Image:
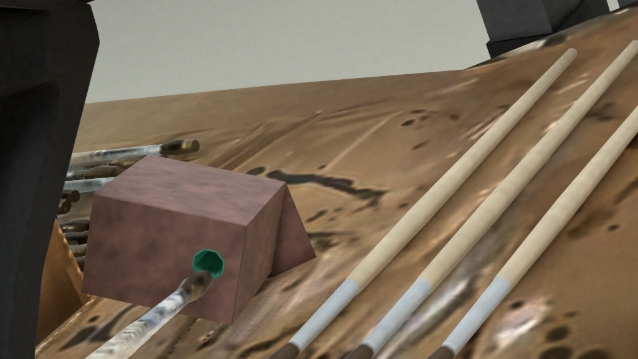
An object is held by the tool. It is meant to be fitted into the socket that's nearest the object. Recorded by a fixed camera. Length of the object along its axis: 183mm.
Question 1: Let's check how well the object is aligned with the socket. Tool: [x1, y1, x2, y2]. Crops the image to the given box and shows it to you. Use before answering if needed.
[140, 220, 240, 320]
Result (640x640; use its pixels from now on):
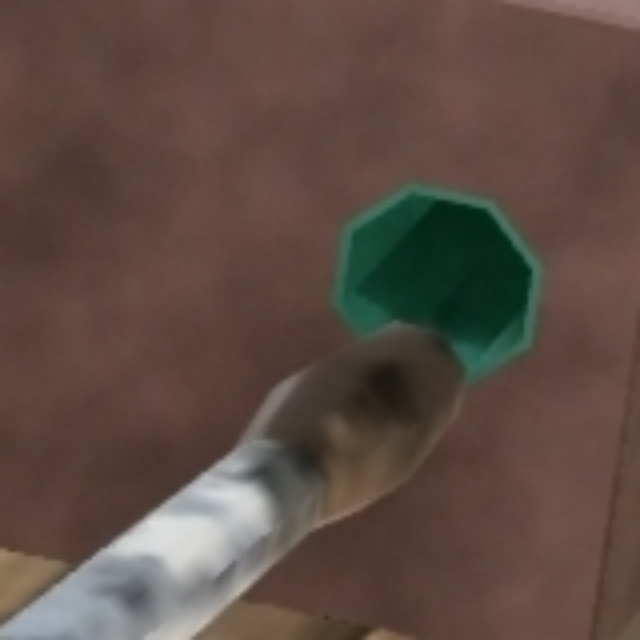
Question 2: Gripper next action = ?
Swing the object's rear end 3° to the right and 2° toward the bottom of the picture, pivoting on its leading end. Shift the object 1 mm to the left. Then push it straight in.
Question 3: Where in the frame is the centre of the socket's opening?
[437, 286]
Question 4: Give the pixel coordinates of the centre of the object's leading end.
[409, 377]
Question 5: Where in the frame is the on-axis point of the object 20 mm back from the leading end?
[237, 519]
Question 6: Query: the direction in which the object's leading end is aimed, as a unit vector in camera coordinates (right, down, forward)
[0.22, -0.17, 0.96]
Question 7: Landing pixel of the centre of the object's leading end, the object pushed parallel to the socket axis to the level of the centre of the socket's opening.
[476, 301]
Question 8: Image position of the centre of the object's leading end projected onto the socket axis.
[369, 361]
